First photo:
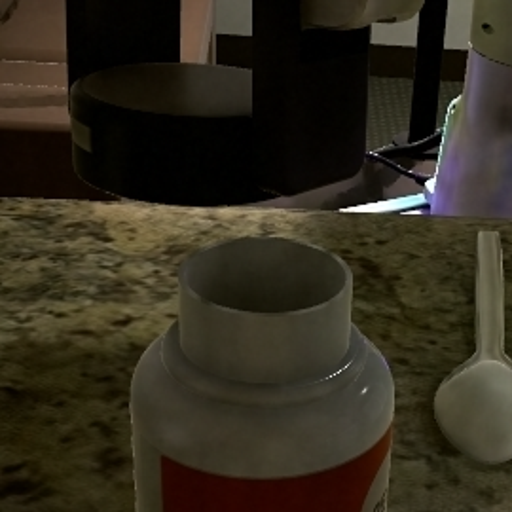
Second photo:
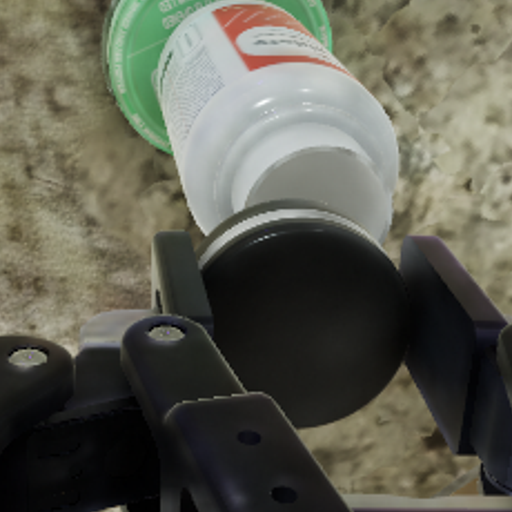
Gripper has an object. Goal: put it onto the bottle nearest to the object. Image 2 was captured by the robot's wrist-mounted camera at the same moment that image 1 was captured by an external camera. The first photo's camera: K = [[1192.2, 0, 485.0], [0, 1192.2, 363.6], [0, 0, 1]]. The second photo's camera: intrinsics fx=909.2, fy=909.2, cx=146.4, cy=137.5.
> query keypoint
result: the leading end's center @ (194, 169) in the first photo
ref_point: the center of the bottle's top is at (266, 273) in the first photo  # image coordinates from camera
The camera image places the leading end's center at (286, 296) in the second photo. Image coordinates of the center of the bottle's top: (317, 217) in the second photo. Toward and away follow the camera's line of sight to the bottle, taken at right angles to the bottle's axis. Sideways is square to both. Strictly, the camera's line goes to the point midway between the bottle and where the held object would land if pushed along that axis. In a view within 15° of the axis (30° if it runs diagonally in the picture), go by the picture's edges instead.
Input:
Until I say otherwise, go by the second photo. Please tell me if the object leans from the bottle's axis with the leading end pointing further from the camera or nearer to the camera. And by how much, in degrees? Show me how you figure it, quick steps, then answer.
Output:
If it were straight, the object would be seen about 33° from end-on
It's seen about 28° from end-on
Its tail end leans 33 - 28 = 5° nearer to the camera, so its leading end points further from the camera
So: 5 deg further
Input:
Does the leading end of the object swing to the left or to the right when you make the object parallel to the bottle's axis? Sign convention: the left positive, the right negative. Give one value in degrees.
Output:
1
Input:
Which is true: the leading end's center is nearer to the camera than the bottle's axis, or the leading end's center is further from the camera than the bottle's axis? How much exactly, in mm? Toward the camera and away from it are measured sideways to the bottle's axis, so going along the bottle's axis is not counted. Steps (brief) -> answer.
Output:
The second photo: leading end at (286, 296), bottle at (317, 217)
The first photo: leading end at (194, 169), bottle at (266, 273)
Let g be the gap along the axis, d the offset away from the second photo's camera, and s the offset to the right in the second photo
s ≈ -12.6 mm
In the second photo it looks 10.0 mm out along the axis: 0.49 g + 0.87 d + 0.06 s = 10.0
In the first photo it looks 17.8 mm out along the axis: 0.89 g - 0.45 d - 0.11 s = 17.8
Solving: g = 19.2 mm, d = 1.5 mm
So: 1.5 mm further
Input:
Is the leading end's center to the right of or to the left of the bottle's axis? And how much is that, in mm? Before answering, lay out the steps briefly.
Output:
Leading end at (286, 296), bottle at (317, 217)
Gap along the axis ≈ 19.3 mm
Pushed straight on, it lands at (266, 249)
Its miss has a component of 61.0 px to the left
Scale that way ≈ 4.84 px/mm
Offset = 61.0 / 4.84 = 12.6 mm
So: 12.6 mm left
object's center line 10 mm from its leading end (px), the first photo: (194, 113)
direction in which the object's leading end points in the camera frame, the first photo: [-0.10, 0.89, 0.44]
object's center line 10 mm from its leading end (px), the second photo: (295, 321)
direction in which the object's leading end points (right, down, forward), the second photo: [-0.02, -0.28, 0.96]
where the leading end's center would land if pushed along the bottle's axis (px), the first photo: (196, 268)
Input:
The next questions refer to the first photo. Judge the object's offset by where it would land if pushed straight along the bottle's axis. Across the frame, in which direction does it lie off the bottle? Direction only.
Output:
left
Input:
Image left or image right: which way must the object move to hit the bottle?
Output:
Image right
